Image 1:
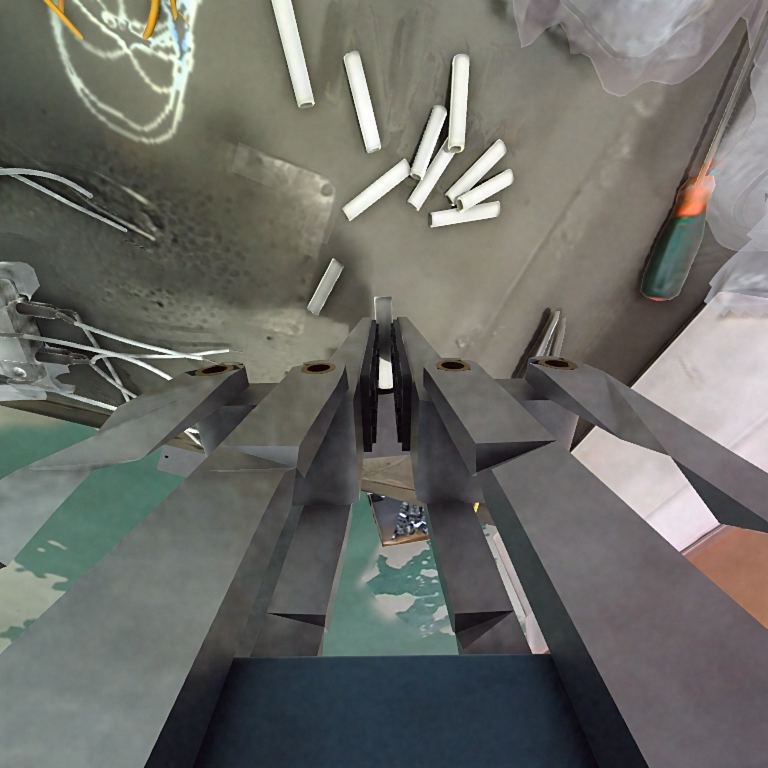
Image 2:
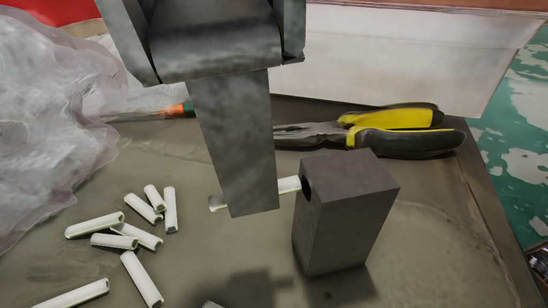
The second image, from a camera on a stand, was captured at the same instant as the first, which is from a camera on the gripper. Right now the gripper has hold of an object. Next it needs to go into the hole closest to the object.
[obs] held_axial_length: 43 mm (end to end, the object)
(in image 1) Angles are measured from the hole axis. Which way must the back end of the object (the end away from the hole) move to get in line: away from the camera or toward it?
Toward it
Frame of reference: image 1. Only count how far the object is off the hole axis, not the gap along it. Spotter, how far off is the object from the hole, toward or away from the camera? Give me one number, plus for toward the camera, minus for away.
+4 mm
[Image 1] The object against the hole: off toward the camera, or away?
toward the camera
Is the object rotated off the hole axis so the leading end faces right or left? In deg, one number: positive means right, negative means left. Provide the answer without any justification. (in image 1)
-3
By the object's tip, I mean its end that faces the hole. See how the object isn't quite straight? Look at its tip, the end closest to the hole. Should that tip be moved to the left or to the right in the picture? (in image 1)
Right
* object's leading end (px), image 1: (386, 386)
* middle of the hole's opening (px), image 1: (385, 388)
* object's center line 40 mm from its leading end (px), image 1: (383, 302)
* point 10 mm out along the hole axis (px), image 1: (383, 371)
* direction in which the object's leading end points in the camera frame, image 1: [0.04, 0.94, 0.34]
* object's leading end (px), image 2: (299, 182)
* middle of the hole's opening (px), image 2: (305, 188)
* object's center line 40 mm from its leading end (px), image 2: (215, 202)
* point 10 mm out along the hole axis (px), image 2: (285, 191)
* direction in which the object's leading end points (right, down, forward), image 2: [0.97, -0.22, 0.07]
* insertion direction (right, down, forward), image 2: [0.97, -0.15, 0.21]
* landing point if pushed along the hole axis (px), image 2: (306, 181)
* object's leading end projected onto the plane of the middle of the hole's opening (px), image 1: (386, 392)
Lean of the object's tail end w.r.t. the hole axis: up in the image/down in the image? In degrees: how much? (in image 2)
down, 3 degrees
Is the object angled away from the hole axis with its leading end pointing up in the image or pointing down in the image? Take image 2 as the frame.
up
